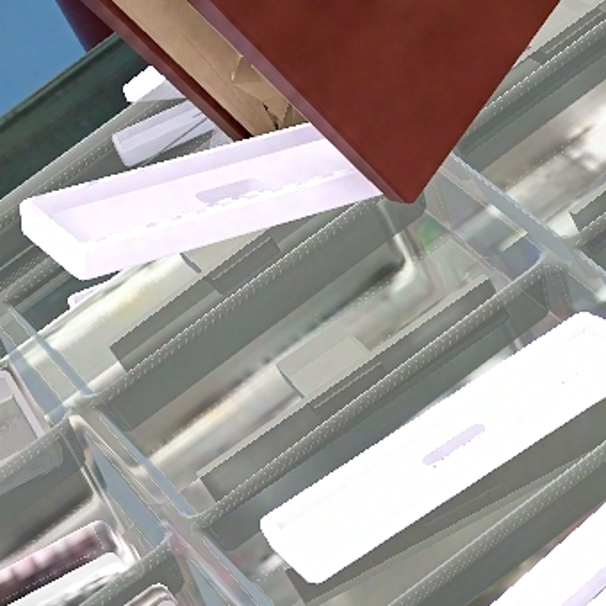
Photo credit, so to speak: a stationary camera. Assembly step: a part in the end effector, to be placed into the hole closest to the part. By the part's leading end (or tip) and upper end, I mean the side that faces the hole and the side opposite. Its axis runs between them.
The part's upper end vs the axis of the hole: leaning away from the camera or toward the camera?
Away
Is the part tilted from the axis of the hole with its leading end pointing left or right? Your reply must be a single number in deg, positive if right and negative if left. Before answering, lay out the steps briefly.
Leading end at (230, 207)
10 mm back along its center line: (225, 101)
If it were straight, that would be at (184, 125)
The difference has a component of 47.3 px right
At about 11.63 px/mm, that's 47.3 / 11.63 = 4.1 mm
Its upper end leans asin(4.1 / 10) = 24° that way, so its leading end points left
Answer: -24
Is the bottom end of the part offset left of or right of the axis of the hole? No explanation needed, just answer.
Left
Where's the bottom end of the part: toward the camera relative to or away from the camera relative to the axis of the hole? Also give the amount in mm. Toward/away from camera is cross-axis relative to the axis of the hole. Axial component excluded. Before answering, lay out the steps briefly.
Leading end at (230, 207), hole at (313, 332)
Gap along the axis ≈ 18.9 mm
Pushed straight in, it lands at (309, 347)
Its miss has a component of 12.0 px toward the camera
Scale that way ≈ 6.84 px/mm
Offset = 12.0 / 6.84 = 1.8 mm
Answer: 1.8 mm toward
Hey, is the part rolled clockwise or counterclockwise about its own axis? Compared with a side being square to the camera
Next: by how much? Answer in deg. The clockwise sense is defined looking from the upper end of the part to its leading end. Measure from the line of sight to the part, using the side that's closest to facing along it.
28 deg counterclockwise
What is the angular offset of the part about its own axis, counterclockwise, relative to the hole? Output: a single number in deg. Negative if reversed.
4
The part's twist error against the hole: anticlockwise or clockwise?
The twist error is anticlockwise.
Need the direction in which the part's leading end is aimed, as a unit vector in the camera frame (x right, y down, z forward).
[0.04, 0.84, 0.54]
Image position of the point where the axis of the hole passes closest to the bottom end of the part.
(234, 191)
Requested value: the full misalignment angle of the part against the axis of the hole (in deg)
26
